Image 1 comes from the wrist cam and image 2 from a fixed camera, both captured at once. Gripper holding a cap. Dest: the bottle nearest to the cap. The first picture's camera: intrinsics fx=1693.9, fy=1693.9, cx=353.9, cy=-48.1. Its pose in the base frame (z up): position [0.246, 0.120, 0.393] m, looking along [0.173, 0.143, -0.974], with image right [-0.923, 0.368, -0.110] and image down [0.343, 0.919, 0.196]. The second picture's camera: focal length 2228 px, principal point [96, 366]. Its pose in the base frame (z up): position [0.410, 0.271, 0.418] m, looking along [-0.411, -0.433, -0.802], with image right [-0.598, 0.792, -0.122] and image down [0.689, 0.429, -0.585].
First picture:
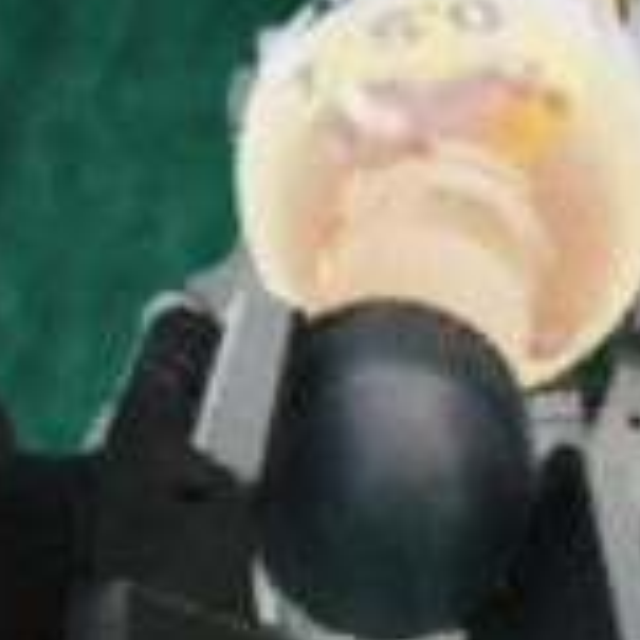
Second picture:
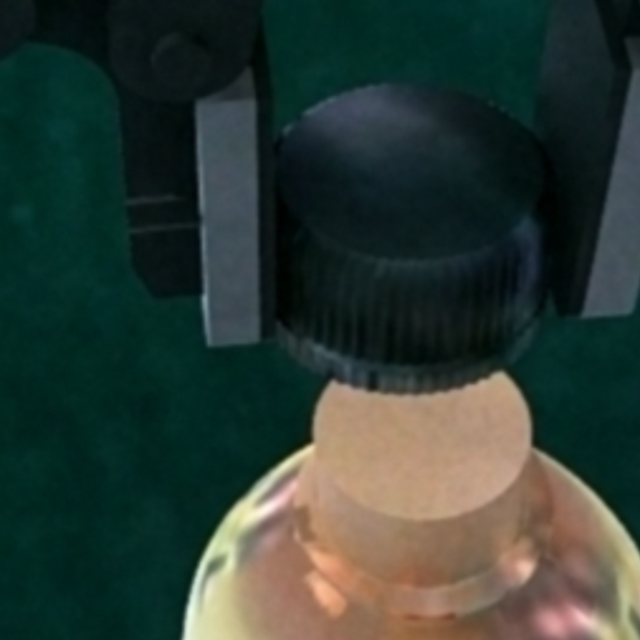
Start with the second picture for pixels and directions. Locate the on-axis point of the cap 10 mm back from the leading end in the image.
[405, 220]
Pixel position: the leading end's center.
[402, 291]
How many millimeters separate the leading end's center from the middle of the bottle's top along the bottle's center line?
27.4 mm
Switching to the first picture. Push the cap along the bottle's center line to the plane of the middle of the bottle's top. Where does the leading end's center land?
[406, 327]
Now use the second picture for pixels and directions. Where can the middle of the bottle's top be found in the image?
[421, 428]
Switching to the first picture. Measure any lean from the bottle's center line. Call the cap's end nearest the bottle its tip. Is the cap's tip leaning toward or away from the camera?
It's leaning away from the camera.
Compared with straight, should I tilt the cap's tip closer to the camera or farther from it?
Closer to the camera.
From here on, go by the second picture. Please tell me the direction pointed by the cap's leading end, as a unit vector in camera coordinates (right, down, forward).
[0.06, 0.69, 0.72]
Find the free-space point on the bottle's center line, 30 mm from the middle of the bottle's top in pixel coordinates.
[419, 265]
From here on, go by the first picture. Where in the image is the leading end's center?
[385, 436]
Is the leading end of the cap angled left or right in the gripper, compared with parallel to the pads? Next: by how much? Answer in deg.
0.1° left
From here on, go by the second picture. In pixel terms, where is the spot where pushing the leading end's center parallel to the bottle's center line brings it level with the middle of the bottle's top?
[404, 438]
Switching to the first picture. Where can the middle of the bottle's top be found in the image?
[426, 327]
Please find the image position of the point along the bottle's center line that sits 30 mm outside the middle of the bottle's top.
[405, 449]
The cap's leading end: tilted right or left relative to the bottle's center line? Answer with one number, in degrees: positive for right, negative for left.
-6.2
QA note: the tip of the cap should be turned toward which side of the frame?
Right
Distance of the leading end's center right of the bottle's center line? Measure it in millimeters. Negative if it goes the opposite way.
-2.3
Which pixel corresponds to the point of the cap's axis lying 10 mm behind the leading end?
[388, 477]
